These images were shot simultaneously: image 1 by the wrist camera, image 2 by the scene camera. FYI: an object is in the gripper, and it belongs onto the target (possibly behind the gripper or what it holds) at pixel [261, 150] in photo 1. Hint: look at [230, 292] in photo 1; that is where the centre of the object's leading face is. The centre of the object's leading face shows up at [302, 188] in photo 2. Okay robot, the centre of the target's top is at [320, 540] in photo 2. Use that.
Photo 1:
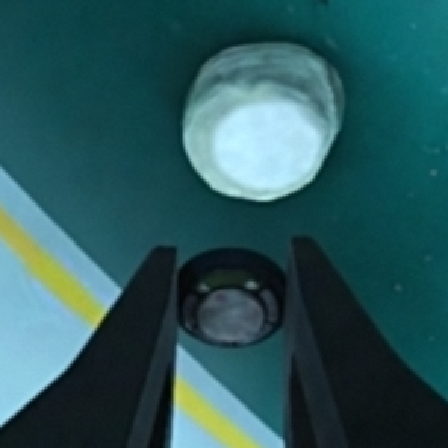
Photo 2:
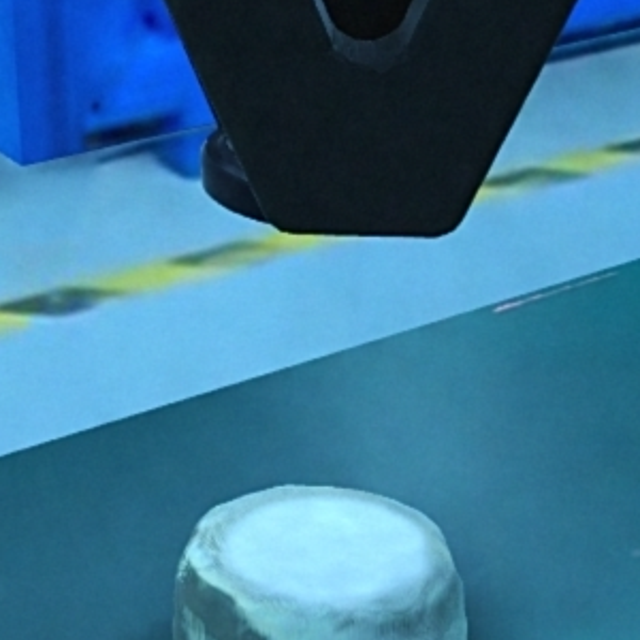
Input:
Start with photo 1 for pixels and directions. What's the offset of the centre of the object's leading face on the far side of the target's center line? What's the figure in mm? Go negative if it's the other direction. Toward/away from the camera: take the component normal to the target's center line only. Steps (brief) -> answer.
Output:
Photo 1: leading end at [230, 292], target at [261, 150]
Photo 2: leading end at [302, 188], target at [320, 540]
Let g be the gap along the axis, d the offset away from photo 1's camera, and s the offset to the right in photo 1
s ≈ -4.7 mm
In photo 1 it looks 18.9 mm out along the axis: 0.59 g + 0.81 d + 0.02 s = 18.9
In photo 2 it looks 28.0 mm out along the axis: 0.85 g - 0.05 d - 0.52 s = 28.0
Solving: g = 30.2 mm, d = 1.5 mm
Answer: 1.5

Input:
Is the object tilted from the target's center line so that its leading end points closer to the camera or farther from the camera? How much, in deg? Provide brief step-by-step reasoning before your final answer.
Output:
Leading end at [230, 292]
10 mm back along its center line: [230, 345]
If it were straight, that would be at [230, 348]
The difference has a component of 2.8 px closer to the camera
At about 5.21 px/mm, that's 2.8 / 5.21 = 0.5 mm
Its rear end leans asin(0.5 / 10) = 3° that way, so its leading end points farther from the camera
Answer: farther, 3 degrees

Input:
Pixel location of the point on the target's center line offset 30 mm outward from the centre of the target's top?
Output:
[266, 283]

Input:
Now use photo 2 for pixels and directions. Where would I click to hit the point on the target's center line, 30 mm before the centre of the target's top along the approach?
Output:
[326, 214]

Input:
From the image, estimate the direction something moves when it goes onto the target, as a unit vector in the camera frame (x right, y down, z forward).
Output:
[-0.11, 0.81, 0.57]

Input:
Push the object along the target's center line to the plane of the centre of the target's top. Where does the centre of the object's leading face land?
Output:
[298, 512]

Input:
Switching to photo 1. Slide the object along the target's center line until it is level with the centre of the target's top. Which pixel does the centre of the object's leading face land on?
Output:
[231, 158]
